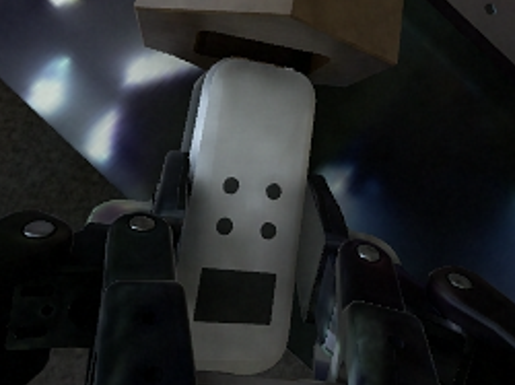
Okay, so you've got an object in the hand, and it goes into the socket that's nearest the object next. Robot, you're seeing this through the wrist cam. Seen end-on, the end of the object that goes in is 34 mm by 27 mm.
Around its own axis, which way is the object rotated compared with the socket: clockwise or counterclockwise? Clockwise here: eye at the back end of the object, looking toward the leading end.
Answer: Clockwise
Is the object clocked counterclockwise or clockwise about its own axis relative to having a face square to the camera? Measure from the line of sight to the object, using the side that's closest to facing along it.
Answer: Clockwise
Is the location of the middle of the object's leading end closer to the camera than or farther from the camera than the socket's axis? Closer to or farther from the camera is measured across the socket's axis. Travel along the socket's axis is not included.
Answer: Farther
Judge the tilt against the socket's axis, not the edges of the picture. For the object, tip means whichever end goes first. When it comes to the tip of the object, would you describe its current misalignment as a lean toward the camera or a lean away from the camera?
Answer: Away
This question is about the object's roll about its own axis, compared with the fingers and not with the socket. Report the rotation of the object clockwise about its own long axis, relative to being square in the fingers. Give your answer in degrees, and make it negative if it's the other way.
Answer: 10
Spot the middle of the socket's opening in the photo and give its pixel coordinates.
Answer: (259, 55)
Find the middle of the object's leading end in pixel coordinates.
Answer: (256, 69)
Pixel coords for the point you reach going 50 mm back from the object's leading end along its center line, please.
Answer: (230, 239)
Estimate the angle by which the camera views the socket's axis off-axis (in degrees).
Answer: 76°
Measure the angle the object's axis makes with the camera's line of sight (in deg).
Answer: 76°
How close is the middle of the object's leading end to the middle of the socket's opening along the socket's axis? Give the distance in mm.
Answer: 2.0 mm
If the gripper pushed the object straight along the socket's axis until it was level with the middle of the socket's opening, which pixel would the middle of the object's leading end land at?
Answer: (258, 63)
